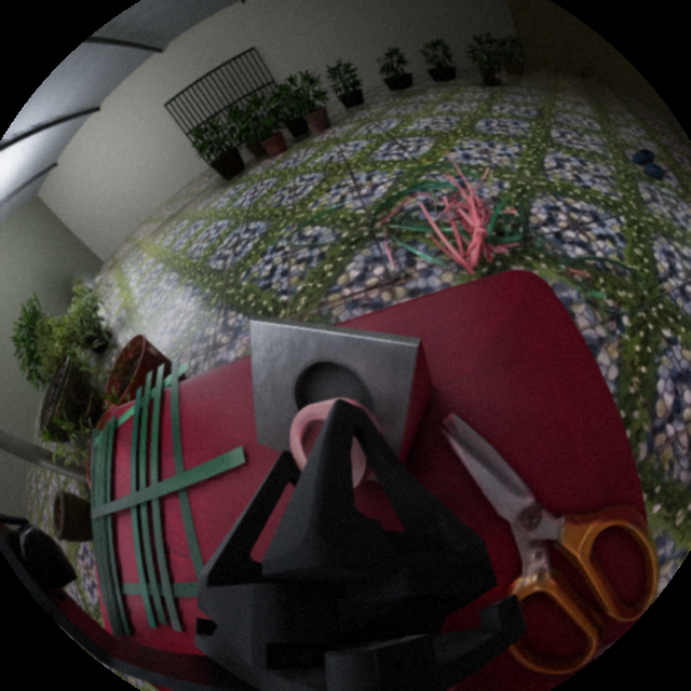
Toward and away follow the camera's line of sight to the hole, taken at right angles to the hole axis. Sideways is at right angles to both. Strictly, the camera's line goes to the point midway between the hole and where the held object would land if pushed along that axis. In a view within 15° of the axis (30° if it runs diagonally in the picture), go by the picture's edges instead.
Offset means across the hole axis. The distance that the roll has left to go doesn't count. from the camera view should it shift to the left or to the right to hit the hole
to the left
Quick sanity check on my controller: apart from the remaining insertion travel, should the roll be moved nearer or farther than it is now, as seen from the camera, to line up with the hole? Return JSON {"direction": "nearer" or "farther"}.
{"direction": "nearer"}
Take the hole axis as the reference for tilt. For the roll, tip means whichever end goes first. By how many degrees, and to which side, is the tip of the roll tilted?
19° to the right
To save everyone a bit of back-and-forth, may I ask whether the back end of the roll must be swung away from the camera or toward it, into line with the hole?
Away
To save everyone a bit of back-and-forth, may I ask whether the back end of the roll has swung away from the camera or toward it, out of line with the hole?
Toward
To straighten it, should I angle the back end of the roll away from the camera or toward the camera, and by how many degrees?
Away from the camera, 3 degrees
